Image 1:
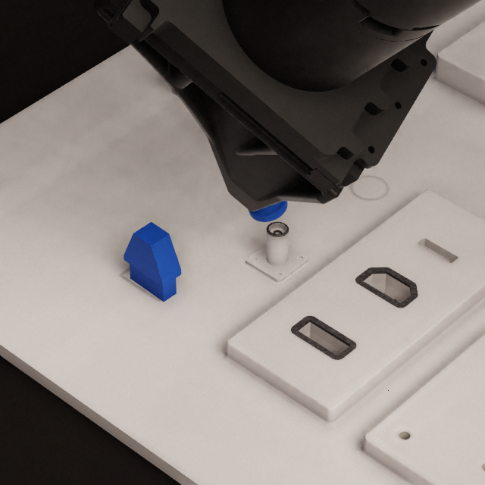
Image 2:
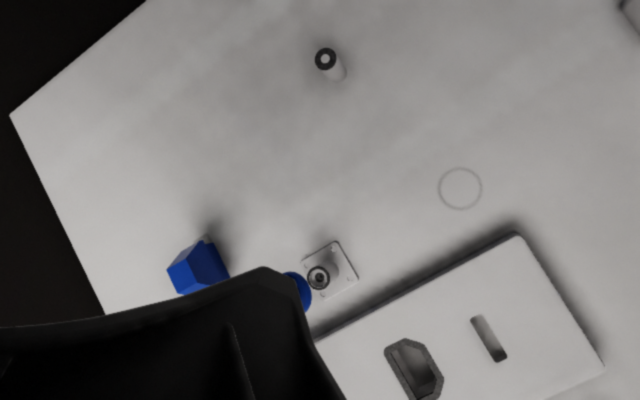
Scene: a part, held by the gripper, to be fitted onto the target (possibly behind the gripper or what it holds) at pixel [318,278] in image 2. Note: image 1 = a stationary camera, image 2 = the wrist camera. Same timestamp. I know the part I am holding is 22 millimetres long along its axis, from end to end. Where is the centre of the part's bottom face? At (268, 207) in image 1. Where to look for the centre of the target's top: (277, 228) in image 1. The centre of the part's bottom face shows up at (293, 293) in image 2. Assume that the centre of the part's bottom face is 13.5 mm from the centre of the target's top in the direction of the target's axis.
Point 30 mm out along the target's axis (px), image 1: (279, 166)
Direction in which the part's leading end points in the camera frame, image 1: [0.23, 0.64, 0.73]
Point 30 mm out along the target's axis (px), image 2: (290, 296)
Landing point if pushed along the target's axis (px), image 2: (305, 285)
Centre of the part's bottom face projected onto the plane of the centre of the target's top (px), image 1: (268, 235)
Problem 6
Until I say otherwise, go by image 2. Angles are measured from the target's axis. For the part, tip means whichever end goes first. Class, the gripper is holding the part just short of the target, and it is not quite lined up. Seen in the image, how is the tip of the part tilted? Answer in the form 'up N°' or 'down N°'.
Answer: up 3°
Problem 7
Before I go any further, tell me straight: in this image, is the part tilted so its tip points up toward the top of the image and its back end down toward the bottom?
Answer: Yes
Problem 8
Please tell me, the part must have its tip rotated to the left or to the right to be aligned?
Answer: To the left.
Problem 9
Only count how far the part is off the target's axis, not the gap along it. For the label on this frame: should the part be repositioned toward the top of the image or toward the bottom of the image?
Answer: Top
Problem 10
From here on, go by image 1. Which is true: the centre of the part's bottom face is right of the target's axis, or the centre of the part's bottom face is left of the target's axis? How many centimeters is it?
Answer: Left, 0.35 cm
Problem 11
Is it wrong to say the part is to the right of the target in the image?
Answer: Yes
